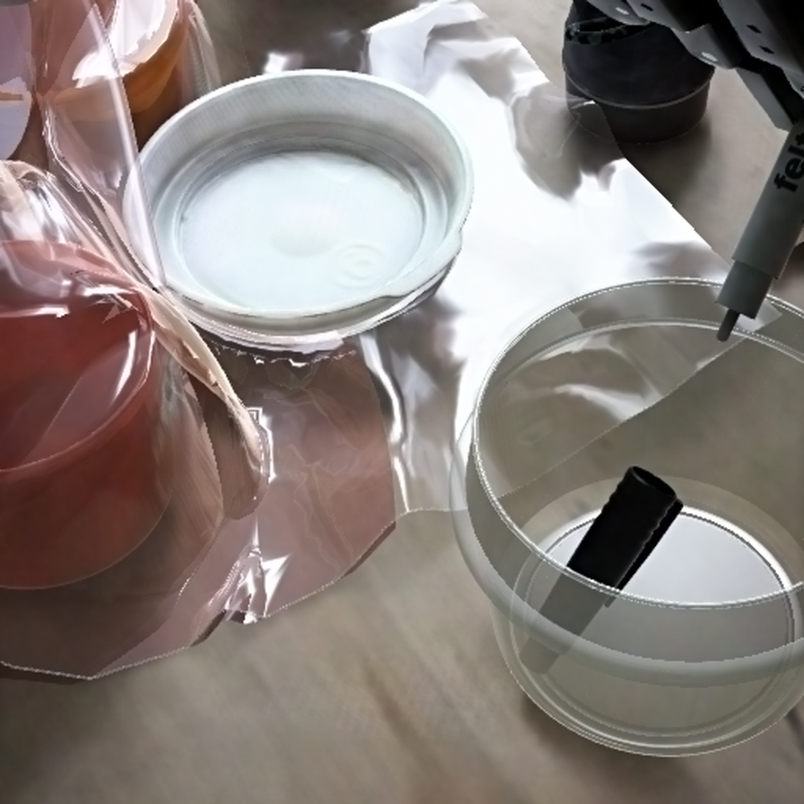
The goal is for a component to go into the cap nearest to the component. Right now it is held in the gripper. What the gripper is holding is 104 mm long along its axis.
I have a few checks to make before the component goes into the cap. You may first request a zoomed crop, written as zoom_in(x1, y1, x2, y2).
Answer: zoom_in(354, 70, 804, 520)
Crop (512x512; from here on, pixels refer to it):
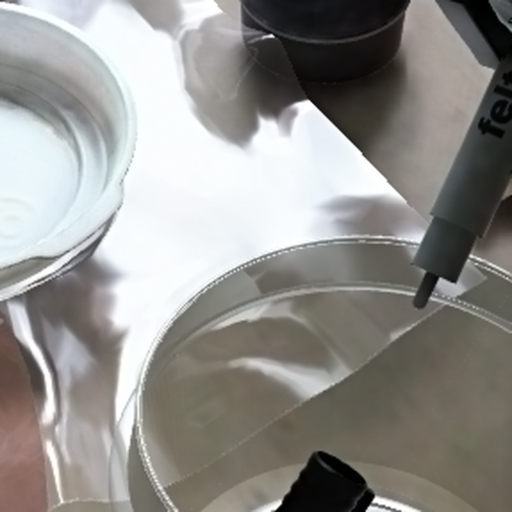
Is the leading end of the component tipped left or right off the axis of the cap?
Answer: Right
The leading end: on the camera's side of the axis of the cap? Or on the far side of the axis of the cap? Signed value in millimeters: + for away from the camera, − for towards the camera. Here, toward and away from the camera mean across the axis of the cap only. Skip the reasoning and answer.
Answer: -4.8
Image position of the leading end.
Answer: (416, 309)
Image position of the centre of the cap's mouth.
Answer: (341, 468)
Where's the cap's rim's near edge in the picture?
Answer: (338, 473)
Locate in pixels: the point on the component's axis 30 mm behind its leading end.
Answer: (486, 161)
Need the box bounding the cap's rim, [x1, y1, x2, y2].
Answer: [317, 451, 365, 484]
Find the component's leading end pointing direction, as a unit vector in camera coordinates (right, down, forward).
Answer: [-0.41, 0.90, 0.11]
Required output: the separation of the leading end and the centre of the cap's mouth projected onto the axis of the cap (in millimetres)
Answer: 34.2 mm
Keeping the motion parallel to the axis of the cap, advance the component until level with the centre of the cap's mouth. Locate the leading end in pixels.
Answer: (318, 458)
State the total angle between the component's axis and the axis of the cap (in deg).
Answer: 10°
